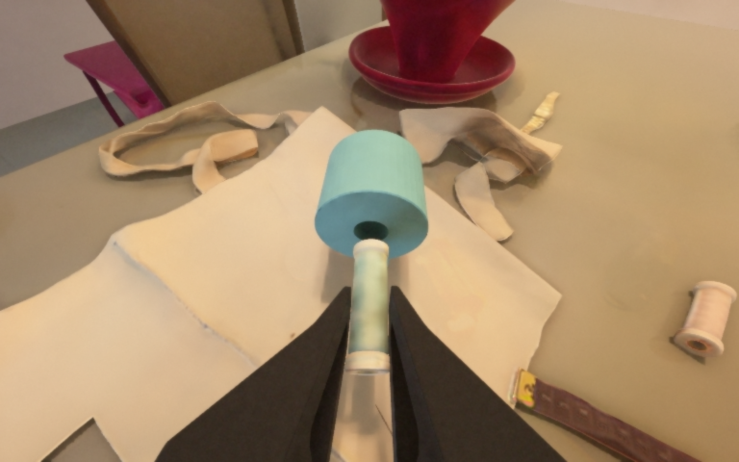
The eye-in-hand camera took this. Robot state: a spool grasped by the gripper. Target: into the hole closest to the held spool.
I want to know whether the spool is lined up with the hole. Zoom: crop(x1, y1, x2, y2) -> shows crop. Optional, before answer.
crop(210, 170, 440, 400)
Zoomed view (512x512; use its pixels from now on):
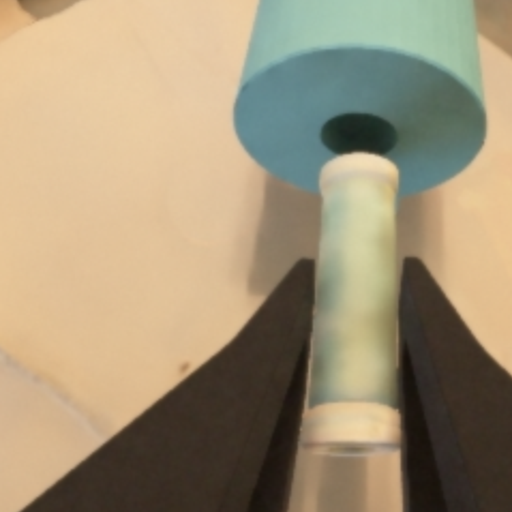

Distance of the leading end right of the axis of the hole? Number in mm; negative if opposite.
0.6
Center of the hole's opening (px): [358, 137]
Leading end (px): [359, 171]
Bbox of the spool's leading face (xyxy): [320, 150, 398, 191]
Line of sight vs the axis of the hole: 53 deg
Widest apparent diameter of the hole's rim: 78 px
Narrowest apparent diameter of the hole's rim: 46 px
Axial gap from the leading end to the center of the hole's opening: 10.3 mm
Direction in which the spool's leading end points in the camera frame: [0.03, -0.81, 0.58]
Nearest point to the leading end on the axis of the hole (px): [356, 172]
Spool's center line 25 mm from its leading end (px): [356, 274]
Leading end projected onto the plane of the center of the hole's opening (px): [361, 136]
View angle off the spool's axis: 58 deg
